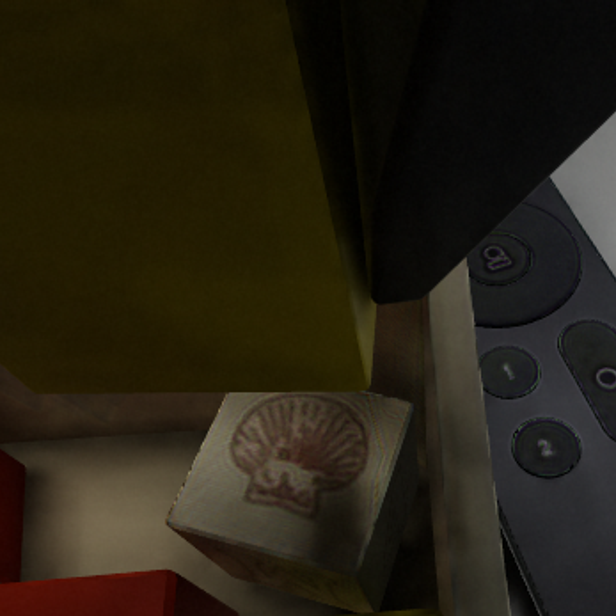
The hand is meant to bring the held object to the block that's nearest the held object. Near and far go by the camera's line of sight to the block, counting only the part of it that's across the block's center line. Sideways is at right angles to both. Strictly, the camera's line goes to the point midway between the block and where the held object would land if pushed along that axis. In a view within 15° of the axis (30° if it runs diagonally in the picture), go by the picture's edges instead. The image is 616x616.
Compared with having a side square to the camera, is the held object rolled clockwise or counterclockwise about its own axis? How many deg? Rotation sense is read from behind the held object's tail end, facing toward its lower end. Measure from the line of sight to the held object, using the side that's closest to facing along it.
Clockwise, 26.9 degrees
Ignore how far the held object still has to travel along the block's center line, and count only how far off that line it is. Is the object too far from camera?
Yes
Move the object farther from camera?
No
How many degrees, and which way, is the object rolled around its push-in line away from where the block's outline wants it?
14.2° counterclockwise.
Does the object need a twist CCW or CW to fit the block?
It needs a 14.2° twist CW.
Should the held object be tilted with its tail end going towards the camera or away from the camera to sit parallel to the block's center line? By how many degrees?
Towards, 0.7 degrees
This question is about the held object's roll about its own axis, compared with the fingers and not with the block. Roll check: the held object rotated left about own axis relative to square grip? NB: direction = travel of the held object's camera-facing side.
Yes
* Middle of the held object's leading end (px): (226, 265)
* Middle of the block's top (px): (292, 459)
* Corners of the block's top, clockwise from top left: (239, 361), (416, 399), (357, 578), (159, 524)
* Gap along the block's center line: 0.0337 m
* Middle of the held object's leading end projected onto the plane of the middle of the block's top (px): (304, 444)
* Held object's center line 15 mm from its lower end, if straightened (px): (150, 92)
